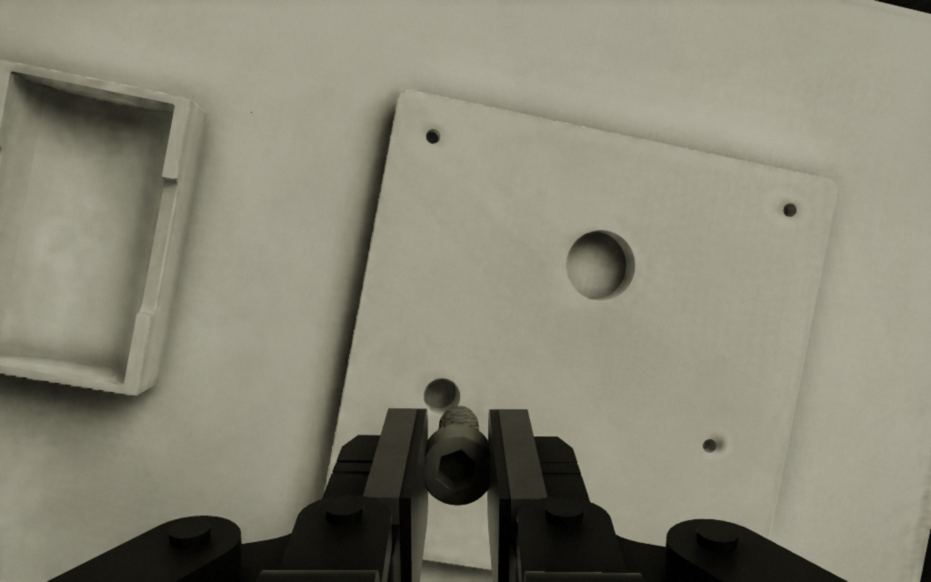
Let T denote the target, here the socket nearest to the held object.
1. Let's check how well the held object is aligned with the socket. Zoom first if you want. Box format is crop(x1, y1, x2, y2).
crop(390, 360, 510, 480)
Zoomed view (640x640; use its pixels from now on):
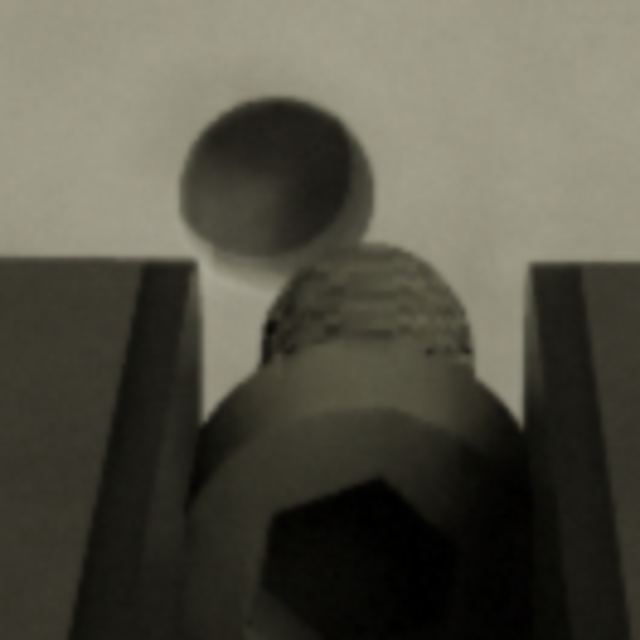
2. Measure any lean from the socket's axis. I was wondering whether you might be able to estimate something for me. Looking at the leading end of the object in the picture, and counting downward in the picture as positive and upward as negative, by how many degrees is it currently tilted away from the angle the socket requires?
-6°
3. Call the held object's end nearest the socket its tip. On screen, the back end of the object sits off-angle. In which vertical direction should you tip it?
Up
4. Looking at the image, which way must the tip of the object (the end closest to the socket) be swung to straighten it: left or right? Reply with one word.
left
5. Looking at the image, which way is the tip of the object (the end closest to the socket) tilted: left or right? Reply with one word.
right
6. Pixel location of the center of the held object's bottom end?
(368, 346)
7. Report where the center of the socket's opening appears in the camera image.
(275, 196)
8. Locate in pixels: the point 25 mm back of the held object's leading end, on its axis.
(360, 564)
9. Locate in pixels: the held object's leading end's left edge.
(261, 345)
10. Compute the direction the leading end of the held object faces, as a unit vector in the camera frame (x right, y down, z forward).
[0.00, -0.13, 0.99]
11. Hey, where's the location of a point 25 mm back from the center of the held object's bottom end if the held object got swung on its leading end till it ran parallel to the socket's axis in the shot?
(446, 491)
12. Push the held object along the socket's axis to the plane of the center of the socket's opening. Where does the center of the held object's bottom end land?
(290, 203)
